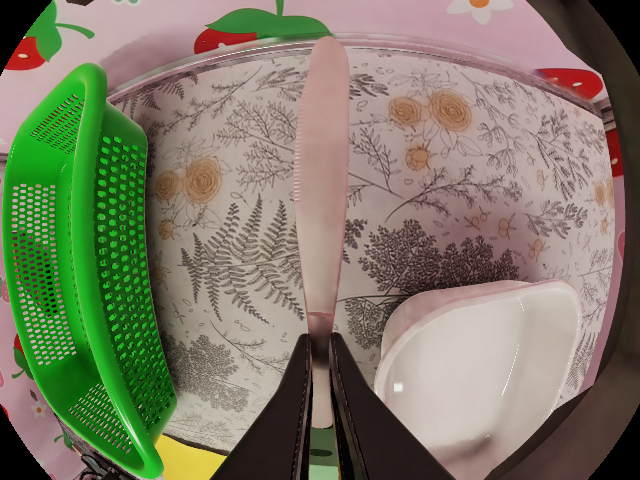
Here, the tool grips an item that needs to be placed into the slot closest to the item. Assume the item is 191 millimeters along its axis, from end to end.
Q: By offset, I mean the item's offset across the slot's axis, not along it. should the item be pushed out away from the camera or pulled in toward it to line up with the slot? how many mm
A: pulled in toward the camera, 5.0 mm

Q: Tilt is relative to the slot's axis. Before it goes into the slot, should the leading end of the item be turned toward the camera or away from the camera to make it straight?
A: toward

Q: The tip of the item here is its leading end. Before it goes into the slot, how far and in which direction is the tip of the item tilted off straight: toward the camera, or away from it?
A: 17° away from the camera

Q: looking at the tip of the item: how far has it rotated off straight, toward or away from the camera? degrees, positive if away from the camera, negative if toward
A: +17°
